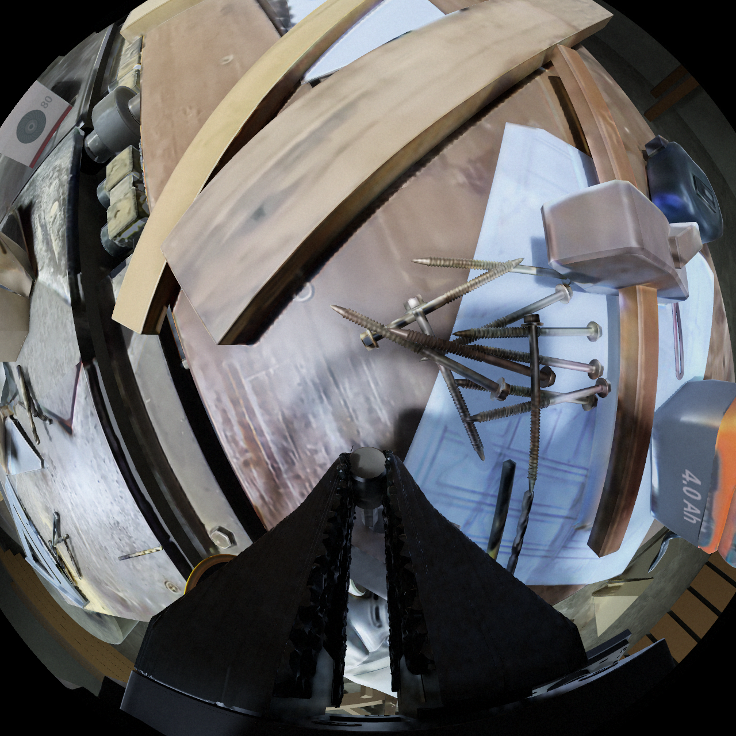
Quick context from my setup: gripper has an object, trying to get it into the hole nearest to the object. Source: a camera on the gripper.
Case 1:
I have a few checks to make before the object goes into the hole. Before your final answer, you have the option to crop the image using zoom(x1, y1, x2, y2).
zoom(330, 440, 470, 580)
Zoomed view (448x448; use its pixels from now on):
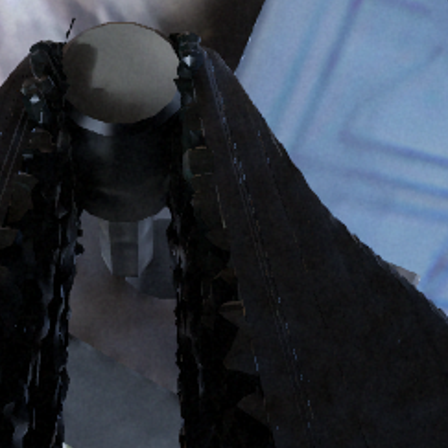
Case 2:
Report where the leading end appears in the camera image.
(127, 258)
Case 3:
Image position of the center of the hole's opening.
(169, 257)
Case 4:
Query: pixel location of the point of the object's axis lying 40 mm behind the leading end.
(121, 109)
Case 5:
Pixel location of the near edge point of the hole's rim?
(169, 299)
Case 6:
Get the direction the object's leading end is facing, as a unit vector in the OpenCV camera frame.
[0.02, 0.77, 0.64]
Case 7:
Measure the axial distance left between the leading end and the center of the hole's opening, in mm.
2.7 mm
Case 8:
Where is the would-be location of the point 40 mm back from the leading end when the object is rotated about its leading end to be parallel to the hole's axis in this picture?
(124, 43)
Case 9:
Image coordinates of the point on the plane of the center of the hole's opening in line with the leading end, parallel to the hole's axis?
(127, 269)
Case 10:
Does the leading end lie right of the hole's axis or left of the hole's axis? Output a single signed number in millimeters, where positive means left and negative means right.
5.5
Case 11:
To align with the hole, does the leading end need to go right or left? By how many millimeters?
right, 5.5 mm
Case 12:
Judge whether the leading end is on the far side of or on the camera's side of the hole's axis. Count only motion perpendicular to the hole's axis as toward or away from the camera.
camera's side
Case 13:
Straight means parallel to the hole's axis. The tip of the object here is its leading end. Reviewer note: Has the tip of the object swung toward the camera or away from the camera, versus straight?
The tip has swung 12° away from the camera.
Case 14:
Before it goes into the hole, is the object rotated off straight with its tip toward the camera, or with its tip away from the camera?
It's rotated with its tip away from the camera.
